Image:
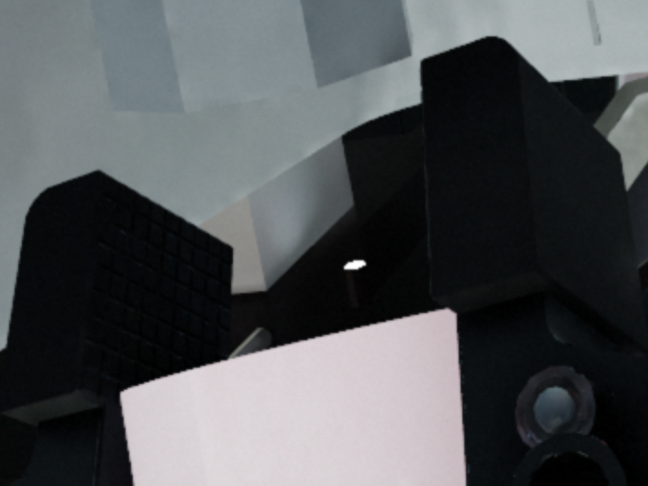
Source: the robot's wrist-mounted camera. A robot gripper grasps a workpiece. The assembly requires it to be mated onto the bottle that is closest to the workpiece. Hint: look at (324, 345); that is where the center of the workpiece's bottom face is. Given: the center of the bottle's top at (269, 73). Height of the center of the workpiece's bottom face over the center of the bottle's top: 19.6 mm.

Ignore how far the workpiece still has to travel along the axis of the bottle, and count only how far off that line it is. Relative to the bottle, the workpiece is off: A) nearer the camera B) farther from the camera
A
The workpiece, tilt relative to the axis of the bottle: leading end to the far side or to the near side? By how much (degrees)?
Far side, 22 degrees
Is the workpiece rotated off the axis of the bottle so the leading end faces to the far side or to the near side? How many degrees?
Far side, 22 degrees
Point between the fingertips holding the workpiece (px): (319, 203)
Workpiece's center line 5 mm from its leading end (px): (338, 414)
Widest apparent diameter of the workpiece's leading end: 412 px
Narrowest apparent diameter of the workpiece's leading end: 16 px
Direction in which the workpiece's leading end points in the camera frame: [-0.23, -0.93, 0.29]
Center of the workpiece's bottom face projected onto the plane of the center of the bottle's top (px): (273, 88)
